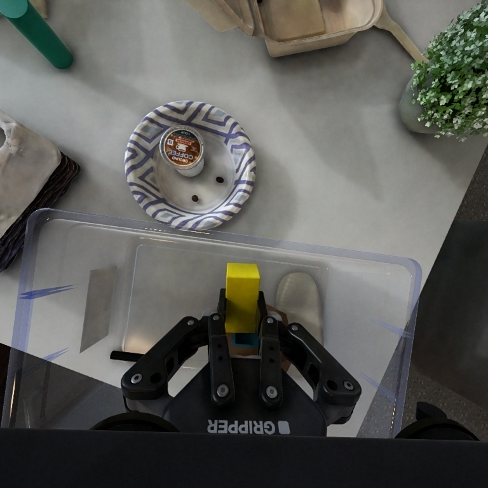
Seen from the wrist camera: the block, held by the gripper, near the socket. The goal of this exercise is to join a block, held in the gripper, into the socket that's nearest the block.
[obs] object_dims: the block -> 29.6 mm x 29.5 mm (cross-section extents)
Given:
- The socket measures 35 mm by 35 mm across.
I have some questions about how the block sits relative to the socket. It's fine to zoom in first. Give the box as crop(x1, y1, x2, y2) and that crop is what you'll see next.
crop(170, 210, 310, 350)
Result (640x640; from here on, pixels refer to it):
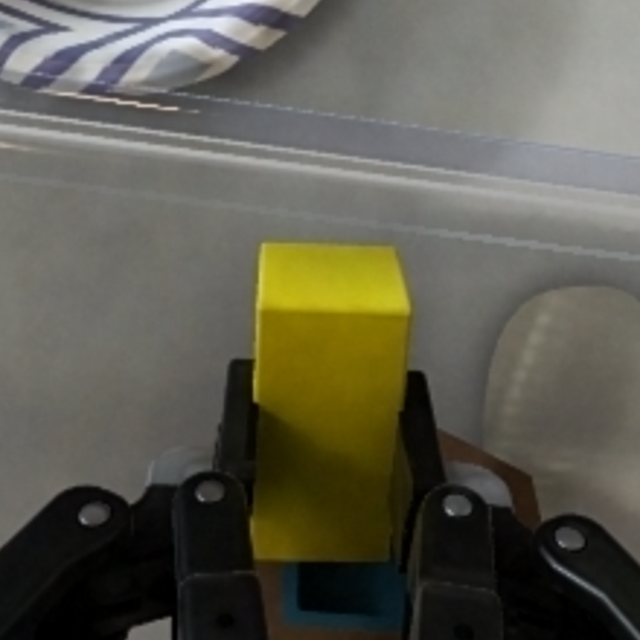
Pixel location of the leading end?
(316, 515)
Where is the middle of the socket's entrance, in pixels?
(374, 544)
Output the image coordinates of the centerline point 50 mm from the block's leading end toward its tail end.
(329, 317)
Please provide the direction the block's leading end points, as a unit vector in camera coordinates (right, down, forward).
[-0.06, 0.94, 0.33]
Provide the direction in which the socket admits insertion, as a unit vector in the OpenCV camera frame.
[-0.14, 0.84, 0.53]
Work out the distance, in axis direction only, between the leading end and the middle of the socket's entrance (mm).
7.7 mm
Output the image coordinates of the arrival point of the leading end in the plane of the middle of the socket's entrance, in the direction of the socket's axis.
(311, 537)
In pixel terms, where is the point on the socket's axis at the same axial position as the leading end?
(380, 523)
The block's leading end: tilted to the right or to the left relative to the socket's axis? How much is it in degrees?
Right, 7°
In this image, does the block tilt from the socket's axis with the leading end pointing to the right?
Yes
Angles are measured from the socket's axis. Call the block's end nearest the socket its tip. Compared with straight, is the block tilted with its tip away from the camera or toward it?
It's tilted with its tip toward the camera.
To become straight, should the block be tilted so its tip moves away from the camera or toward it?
It should be tilted so its tip moves away from the camera.
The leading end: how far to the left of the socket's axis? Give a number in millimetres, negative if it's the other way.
14.3
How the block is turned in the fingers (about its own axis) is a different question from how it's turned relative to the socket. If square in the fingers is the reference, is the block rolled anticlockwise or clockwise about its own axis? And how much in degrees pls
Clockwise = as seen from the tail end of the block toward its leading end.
Anticlockwise, 1°
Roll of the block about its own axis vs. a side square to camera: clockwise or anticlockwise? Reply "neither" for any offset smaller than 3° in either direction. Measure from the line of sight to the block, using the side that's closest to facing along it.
Anticlockwise
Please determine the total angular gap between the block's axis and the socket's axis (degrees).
14°
